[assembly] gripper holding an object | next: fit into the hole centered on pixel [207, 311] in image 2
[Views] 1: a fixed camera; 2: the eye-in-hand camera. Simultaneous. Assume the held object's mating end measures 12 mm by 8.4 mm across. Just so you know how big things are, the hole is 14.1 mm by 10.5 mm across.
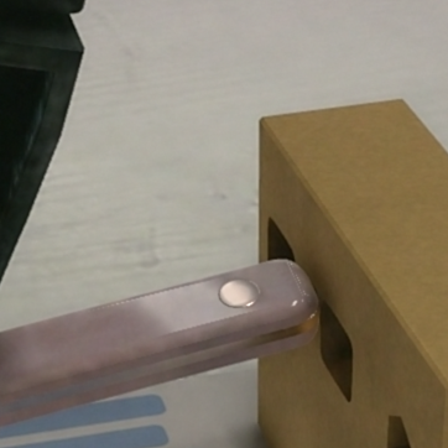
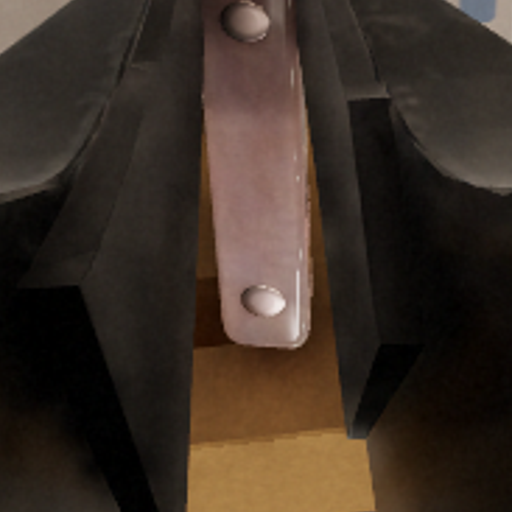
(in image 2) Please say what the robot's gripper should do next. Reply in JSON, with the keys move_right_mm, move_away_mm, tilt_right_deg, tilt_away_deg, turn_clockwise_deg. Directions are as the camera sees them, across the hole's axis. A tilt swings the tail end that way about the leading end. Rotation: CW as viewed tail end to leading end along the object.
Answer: {"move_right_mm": -8.1, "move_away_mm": 4.6, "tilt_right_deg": -2, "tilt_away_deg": -8, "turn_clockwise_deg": -11}
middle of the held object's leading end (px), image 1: (316, 295)
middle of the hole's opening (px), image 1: (336, 350)
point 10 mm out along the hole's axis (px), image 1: (267, 360)
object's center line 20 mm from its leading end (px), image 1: (181, 331)
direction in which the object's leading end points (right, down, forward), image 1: [0.96, -0.26, 0.09]
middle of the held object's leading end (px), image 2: (269, 332)
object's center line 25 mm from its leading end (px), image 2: (260, 198)
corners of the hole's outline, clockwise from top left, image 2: (157, 283), (253, 272), (261, 341), (159, 353)
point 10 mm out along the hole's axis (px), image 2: (201, 270)
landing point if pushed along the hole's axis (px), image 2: (269, 333)
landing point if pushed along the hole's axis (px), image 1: (318, 295)
